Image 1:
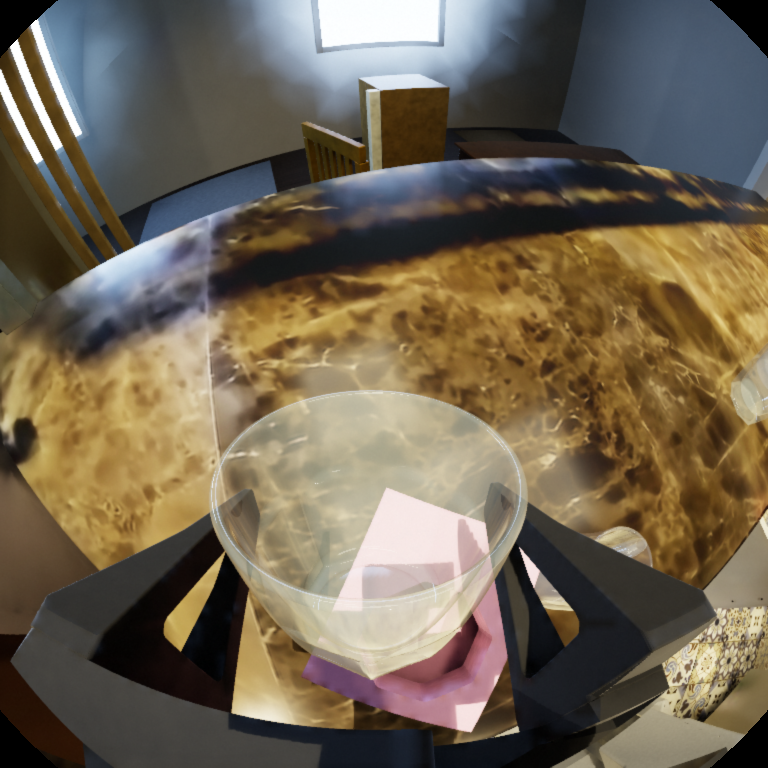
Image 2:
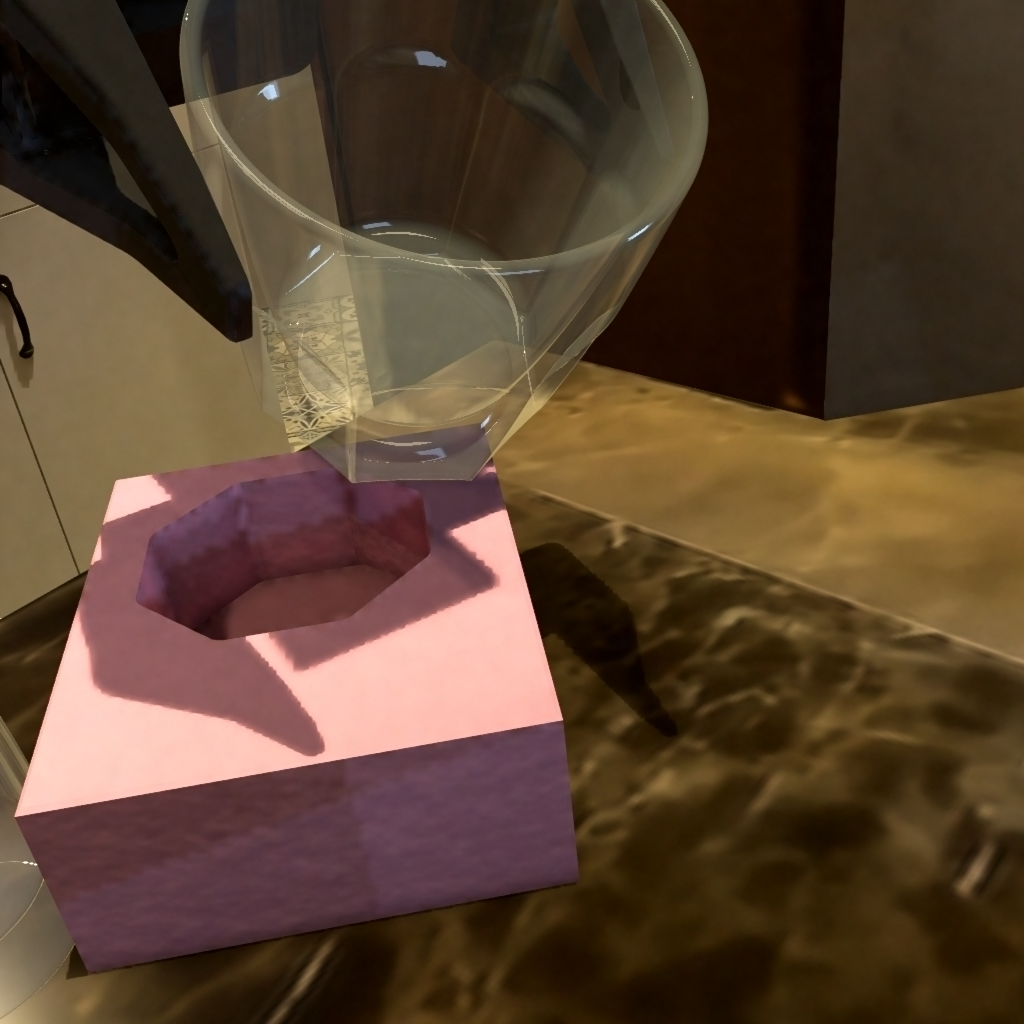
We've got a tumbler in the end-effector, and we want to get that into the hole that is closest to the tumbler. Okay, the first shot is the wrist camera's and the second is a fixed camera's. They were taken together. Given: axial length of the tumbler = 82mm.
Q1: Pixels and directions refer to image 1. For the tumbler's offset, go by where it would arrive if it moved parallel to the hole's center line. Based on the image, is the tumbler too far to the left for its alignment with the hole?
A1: Yes
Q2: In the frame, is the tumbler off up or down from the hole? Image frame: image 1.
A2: up
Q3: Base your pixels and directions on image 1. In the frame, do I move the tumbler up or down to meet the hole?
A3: down
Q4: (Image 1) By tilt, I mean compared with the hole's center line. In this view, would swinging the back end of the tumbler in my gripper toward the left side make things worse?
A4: No
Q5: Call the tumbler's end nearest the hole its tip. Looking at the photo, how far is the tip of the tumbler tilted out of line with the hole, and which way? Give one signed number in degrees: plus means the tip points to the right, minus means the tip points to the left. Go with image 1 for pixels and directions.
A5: -2°
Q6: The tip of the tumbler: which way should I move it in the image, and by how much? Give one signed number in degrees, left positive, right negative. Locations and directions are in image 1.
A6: -2°
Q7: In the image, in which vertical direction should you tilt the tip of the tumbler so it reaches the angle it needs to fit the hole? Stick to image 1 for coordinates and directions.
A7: Up
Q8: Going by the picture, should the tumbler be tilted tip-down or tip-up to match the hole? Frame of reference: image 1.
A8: tip-up
